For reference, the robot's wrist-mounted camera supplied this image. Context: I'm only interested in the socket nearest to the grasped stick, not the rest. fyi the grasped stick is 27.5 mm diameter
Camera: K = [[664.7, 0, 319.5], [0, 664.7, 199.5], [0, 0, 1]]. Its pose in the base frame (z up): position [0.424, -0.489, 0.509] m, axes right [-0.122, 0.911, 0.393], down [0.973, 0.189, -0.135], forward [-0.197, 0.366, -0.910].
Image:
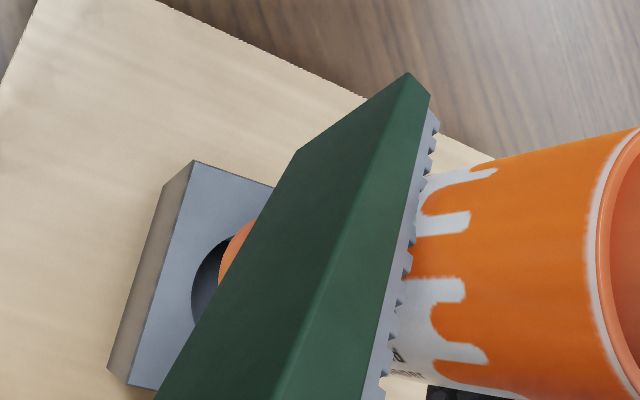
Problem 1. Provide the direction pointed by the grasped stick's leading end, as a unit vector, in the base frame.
[0.01, -0.14, -0.99]
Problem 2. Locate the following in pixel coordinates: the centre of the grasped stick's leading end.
(284, 283)
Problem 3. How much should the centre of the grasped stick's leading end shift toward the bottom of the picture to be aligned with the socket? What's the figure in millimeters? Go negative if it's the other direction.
2.9
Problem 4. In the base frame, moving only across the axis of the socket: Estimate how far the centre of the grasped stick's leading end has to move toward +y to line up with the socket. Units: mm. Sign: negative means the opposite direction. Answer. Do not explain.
3.6
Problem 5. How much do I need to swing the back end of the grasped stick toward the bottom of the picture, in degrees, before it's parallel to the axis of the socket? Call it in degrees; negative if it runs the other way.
-0.6
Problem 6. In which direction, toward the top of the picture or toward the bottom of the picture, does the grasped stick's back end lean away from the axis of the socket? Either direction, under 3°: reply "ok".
ok
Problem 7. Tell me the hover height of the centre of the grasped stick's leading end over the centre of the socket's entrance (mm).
26.2 mm
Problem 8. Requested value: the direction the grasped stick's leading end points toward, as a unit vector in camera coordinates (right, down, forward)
[-0.52, 0.12, 0.85]
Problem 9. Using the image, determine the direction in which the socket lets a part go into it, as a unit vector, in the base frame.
[0.00, 0.00, -1.00]
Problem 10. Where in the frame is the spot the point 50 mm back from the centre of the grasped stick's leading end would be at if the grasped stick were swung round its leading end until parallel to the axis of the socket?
(427, 274)
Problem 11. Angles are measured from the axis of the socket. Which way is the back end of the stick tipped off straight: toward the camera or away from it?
The back end is tipped away from the camera.
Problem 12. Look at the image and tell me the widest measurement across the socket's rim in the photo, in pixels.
137 px
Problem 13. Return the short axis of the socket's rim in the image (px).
129 px
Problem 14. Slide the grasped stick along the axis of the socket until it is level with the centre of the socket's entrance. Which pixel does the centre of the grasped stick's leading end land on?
(244, 285)
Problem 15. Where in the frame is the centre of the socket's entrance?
(258, 298)
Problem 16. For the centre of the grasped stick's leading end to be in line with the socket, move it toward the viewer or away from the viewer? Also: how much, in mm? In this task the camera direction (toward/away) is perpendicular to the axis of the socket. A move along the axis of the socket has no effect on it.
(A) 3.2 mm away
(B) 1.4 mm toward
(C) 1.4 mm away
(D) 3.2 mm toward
A
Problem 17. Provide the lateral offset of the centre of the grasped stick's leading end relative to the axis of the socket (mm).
4.3 mm
